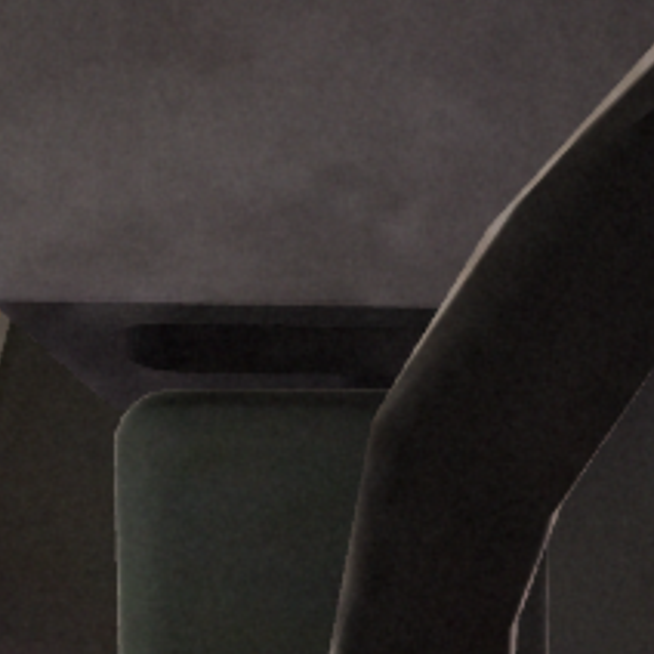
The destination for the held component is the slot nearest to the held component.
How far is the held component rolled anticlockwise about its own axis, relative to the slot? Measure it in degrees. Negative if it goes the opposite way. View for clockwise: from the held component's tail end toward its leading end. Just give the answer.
0.7

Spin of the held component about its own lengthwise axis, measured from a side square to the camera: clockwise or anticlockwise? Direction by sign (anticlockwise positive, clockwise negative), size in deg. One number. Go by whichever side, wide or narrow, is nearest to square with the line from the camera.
-0.7

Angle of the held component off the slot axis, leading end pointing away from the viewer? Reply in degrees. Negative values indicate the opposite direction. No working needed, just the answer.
-1.2

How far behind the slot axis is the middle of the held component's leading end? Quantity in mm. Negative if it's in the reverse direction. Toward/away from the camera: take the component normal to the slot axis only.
-2

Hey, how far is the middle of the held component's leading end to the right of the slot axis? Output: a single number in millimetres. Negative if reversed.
-1
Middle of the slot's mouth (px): x=339, y=353
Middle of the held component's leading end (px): x=333, y=395
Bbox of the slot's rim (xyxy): [97, 322, 582, 377]
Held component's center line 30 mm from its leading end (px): x=334, y=584
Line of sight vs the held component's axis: 79.9°
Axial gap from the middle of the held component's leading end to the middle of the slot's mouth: 7 mm
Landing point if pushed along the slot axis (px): x=333, y=349
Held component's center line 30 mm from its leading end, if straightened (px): x=332, y=584
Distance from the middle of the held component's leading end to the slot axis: 3 mm
